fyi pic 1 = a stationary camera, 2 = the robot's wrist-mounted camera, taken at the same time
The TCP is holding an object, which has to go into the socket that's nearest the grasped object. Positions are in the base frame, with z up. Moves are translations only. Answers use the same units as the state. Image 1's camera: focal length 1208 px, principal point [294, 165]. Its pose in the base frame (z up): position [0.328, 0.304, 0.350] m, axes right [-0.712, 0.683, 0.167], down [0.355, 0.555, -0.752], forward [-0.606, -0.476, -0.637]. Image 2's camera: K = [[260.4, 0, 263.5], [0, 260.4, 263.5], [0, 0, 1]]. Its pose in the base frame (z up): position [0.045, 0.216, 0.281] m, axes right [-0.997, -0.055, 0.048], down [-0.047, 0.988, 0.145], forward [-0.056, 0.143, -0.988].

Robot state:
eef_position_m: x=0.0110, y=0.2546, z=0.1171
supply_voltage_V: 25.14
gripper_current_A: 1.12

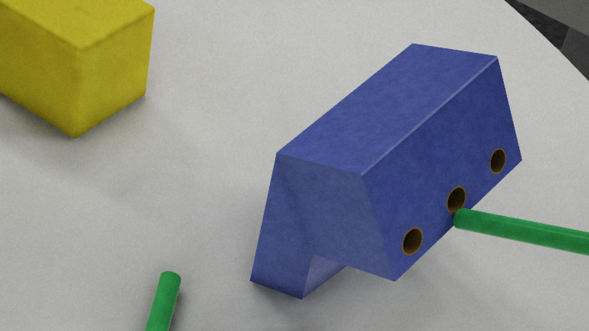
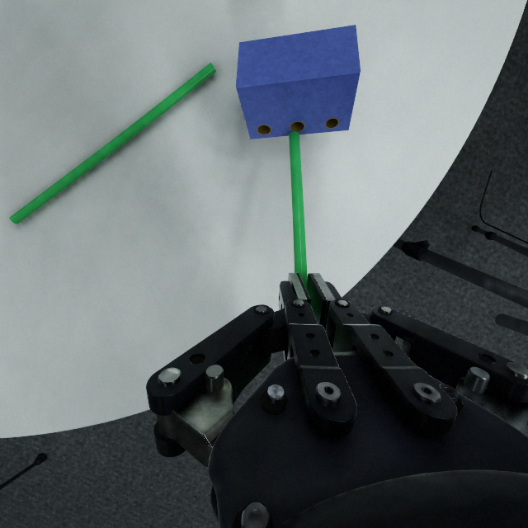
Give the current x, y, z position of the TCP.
x=0.0110, y=0.2546, z=0.1171
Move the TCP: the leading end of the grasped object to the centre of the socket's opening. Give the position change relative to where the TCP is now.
x=-0.0015, y=-0.0050, z=0.0048
